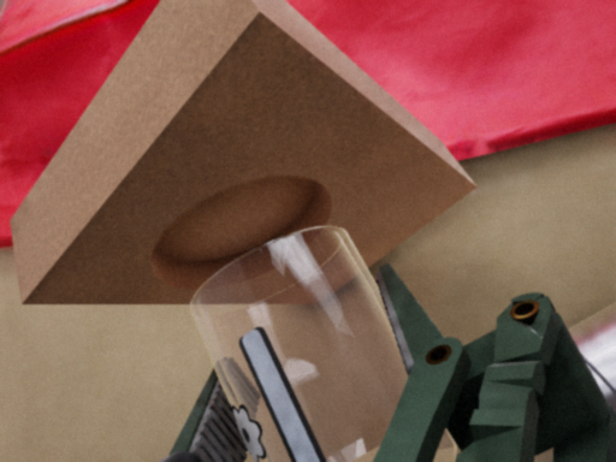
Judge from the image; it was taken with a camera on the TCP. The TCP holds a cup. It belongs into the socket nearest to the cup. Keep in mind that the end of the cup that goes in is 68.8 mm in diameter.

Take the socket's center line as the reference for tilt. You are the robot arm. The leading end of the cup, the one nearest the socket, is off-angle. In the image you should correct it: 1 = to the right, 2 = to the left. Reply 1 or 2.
1
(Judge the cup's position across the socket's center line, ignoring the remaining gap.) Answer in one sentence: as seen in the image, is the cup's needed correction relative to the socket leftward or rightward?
Its needed correction is leftward.
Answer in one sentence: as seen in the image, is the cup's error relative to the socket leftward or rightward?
Its error is rightward.
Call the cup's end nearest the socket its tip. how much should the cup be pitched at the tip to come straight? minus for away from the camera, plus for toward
-6°
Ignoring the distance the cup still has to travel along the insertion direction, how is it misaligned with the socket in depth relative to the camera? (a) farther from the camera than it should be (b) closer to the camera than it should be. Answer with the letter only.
a
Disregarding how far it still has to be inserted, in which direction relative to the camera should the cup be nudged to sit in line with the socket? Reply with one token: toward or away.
toward
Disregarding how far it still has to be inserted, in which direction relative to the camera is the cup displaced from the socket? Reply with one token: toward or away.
away
